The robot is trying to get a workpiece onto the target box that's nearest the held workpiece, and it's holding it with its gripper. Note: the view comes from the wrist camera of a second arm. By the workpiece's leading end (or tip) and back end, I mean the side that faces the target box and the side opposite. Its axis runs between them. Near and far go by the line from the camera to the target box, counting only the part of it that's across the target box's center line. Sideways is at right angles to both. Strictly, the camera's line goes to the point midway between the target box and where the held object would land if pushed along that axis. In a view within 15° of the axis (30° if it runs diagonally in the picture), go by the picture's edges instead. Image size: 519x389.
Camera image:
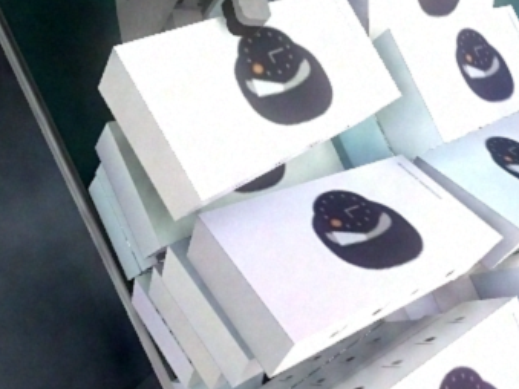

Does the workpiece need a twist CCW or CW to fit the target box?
It needs a 7° twist CW.

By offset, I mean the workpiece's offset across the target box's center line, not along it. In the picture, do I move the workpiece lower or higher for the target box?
Move it lower in the picture.
